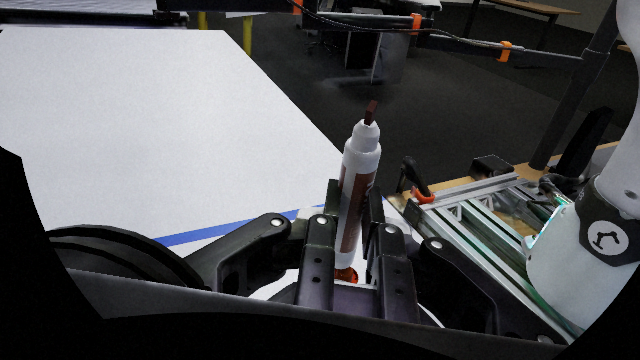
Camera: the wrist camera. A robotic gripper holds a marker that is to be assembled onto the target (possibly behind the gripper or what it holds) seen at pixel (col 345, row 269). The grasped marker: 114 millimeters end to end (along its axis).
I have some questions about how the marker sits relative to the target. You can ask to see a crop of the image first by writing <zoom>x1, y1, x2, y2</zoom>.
<zoom>280, 190, 380, 290</zoom>
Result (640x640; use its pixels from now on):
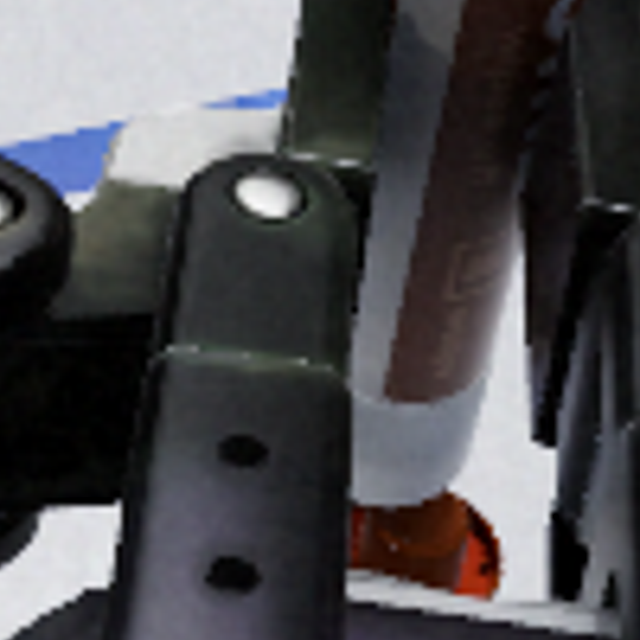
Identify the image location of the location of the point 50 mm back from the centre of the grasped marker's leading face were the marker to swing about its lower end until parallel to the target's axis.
[464, 31]
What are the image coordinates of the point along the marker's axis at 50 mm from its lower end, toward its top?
[453, 95]
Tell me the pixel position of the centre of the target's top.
[419, 511]
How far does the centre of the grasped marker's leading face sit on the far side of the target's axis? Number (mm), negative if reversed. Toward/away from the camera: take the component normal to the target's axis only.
5.7
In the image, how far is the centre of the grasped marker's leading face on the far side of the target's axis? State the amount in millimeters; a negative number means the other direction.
5.7
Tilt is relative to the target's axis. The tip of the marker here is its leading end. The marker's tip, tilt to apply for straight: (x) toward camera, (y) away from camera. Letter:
x
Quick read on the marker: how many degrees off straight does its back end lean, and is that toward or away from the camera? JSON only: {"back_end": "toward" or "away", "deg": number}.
{"back_end": "toward", "deg": 10}
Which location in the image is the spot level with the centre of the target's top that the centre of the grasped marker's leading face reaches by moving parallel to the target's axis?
[376, 457]
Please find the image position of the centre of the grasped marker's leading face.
[381, 429]
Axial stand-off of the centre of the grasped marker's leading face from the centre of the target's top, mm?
4.0 mm
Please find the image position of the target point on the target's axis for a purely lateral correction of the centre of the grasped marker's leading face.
[425, 483]
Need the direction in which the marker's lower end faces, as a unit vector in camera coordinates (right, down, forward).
[-0.08, 0.72, 0.69]
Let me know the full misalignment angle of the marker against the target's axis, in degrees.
10 degrees
